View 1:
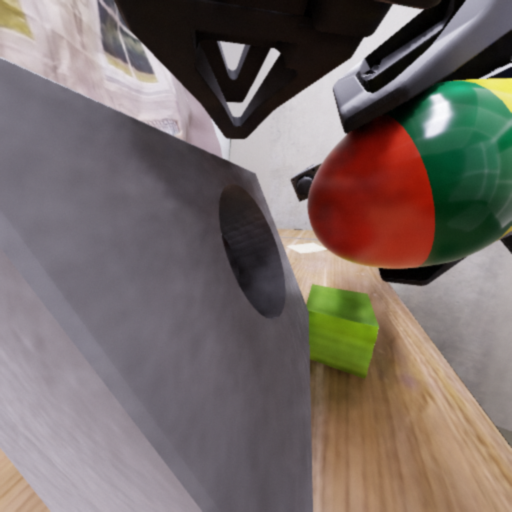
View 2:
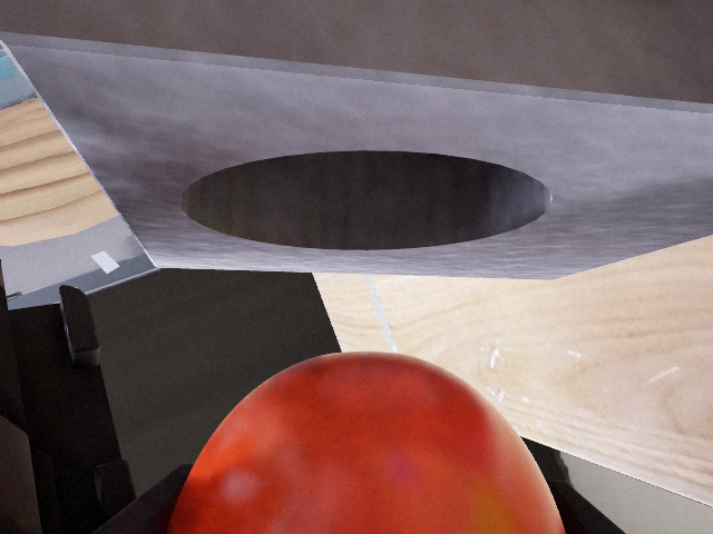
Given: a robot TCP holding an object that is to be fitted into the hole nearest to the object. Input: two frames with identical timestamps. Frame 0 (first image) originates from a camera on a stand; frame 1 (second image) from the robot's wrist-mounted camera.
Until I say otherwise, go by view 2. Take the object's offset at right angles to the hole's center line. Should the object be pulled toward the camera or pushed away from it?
pushed
